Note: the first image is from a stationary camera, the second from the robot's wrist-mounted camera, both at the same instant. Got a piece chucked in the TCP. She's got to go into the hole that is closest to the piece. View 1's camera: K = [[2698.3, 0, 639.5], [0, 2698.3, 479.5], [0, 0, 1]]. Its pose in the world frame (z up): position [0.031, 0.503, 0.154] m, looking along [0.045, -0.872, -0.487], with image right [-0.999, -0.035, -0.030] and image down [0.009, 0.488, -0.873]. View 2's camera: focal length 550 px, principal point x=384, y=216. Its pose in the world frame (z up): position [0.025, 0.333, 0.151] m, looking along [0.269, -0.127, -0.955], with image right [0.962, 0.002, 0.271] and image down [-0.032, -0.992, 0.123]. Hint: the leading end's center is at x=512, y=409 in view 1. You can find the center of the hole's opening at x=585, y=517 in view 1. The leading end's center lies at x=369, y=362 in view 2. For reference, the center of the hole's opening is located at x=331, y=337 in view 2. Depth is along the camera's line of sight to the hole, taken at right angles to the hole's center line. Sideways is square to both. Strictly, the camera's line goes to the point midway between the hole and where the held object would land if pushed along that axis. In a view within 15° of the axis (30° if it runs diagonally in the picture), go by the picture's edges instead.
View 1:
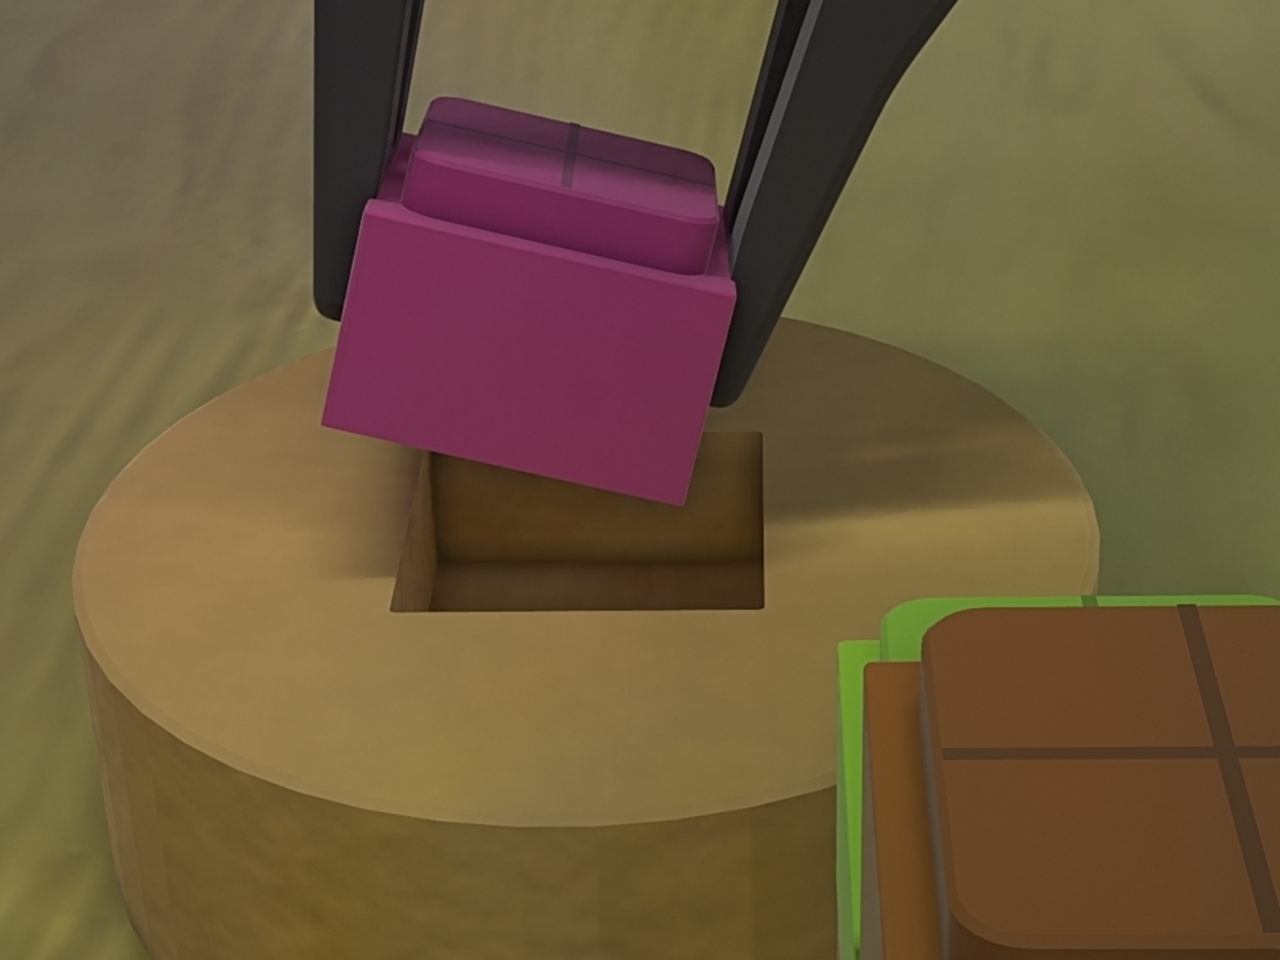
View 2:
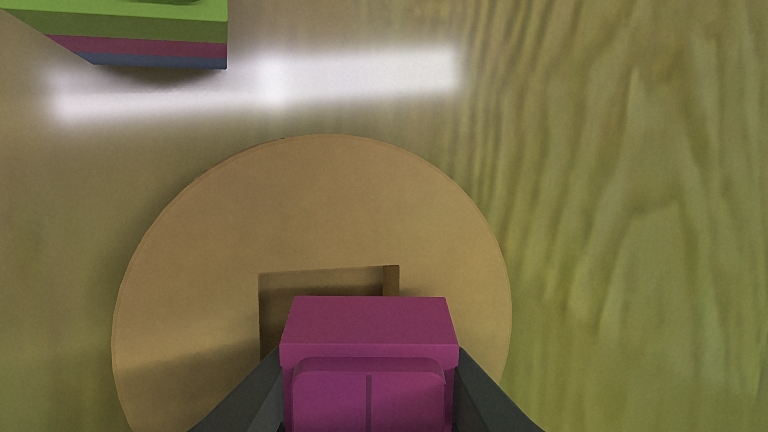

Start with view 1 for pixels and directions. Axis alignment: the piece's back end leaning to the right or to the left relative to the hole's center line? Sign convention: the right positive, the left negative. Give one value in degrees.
15.4
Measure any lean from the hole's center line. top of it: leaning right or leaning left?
right
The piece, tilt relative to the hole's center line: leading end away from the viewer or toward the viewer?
Toward
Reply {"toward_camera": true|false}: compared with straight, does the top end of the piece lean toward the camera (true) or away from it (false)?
{"toward_camera": false}
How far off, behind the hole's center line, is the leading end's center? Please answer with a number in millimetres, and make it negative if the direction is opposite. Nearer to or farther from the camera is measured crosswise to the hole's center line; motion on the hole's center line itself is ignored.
4
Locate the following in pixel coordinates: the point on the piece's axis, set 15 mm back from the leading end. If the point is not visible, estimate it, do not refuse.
x=547, y=253
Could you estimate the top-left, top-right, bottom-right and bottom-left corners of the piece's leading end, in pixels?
x=358, y=322, x=681, y=394, x=683, y=506, x=319, y=425
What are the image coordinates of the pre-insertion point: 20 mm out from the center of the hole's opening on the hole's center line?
x=576, y=320
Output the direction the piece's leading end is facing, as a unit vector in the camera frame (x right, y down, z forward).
[-0.23, 0.92, 0.32]
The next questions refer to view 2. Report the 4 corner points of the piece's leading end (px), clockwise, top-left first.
x=293, y=295, x=446, y=297, x=438, y=424, x=298, y=424
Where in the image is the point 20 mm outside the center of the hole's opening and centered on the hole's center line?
x=350, y=371
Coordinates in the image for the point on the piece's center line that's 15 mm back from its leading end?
x=368, y=406
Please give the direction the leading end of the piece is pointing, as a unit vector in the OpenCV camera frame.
[-0.02, -0.30, 0.95]
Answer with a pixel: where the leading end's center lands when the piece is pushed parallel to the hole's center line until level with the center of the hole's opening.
x=359, y=347
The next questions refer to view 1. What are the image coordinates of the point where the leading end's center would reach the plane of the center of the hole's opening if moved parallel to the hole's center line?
x=517, y=501
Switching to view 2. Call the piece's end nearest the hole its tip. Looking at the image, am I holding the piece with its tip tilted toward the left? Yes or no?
No
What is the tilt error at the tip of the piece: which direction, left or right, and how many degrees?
Right, 17.6°
